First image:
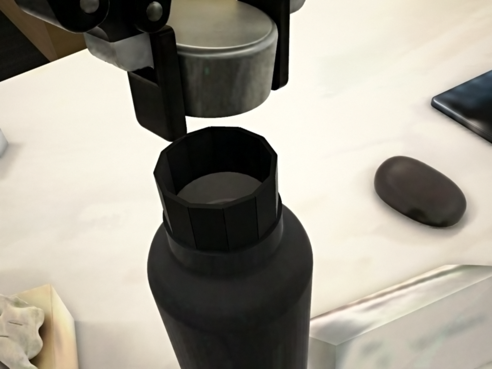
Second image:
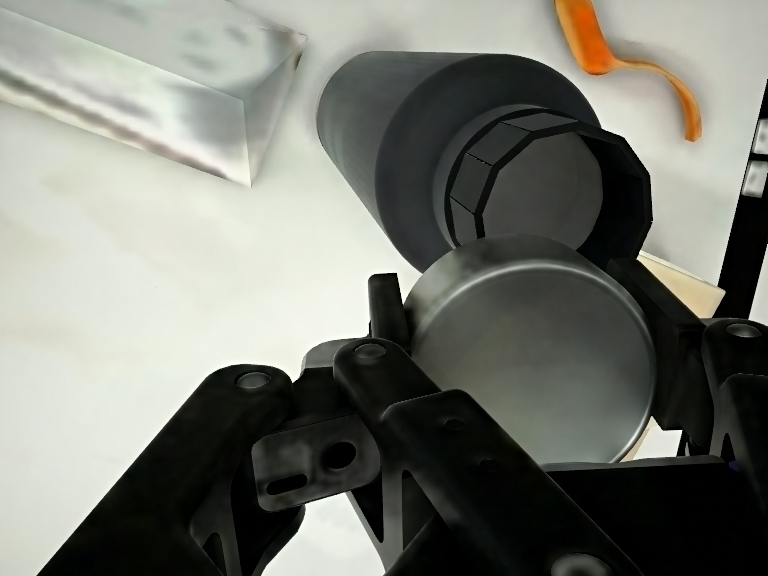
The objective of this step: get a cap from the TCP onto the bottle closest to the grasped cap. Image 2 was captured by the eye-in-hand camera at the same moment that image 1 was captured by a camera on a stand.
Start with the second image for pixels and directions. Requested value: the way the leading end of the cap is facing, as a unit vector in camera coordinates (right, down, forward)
[-0.02, -0.26, 0.97]
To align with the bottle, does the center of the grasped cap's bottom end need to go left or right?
Right
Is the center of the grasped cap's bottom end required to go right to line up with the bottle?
Yes
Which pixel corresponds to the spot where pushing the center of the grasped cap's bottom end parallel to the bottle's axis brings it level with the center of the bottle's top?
[488, 321]
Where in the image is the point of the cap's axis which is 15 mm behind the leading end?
[521, 370]
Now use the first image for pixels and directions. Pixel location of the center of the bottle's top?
[215, 163]
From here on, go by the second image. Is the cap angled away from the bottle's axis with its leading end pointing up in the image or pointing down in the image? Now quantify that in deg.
3° down
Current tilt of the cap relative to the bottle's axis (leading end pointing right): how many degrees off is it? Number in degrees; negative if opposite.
+9
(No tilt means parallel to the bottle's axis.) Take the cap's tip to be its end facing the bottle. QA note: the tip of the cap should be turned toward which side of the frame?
Left
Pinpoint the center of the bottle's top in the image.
[565, 218]
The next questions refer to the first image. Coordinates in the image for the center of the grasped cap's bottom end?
[205, 81]
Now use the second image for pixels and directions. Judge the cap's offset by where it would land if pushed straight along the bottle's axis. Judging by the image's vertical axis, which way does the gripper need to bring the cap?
Up
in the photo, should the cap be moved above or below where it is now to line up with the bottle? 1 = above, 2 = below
1
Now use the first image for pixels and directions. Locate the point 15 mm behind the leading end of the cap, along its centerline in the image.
[206, 44]
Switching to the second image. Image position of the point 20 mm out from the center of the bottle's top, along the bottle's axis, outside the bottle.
[605, 239]
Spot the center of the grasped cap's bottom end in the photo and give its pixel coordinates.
[508, 344]
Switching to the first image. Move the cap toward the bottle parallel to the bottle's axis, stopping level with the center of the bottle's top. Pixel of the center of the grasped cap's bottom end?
[209, 113]
